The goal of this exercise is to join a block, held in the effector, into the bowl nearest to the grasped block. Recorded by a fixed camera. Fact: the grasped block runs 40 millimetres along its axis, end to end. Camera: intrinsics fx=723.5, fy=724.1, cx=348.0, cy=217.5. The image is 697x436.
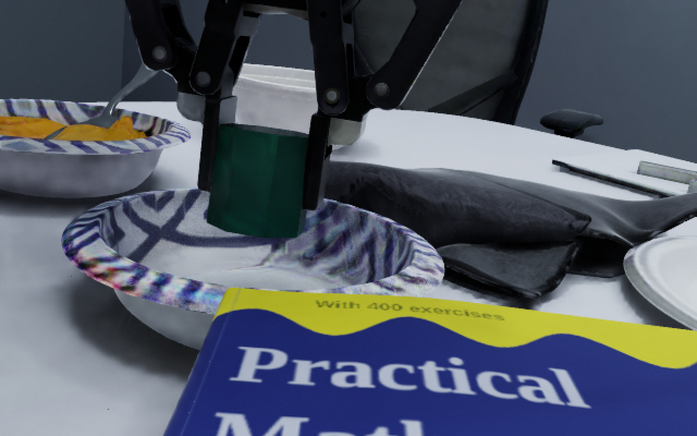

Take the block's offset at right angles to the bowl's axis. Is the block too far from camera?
No
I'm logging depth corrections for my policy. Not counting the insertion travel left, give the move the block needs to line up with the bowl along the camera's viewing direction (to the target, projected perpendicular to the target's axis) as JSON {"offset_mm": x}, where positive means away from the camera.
{"offset_mm": 5.5}
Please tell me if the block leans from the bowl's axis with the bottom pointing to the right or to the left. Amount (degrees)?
Left, 2°
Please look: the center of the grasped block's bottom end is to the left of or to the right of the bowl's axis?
Left
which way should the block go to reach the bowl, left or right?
right
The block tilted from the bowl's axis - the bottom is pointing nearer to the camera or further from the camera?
Nearer
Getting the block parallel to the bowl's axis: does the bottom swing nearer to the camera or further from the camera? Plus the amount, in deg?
Further, 7°
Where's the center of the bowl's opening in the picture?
(261, 231)
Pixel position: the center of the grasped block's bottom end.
(255, 227)
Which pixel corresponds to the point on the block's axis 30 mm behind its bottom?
(265, 154)
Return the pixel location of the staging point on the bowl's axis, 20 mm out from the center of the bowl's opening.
(266, 184)
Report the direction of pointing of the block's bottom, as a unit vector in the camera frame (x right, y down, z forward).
[-0.15, 0.98, 0.16]
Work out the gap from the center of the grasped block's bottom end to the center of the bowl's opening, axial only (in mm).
3.0 mm
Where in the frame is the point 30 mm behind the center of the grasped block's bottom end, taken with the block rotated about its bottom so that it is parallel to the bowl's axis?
(263, 155)
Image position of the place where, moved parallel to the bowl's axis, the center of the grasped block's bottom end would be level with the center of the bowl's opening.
(255, 234)
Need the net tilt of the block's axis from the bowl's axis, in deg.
8°
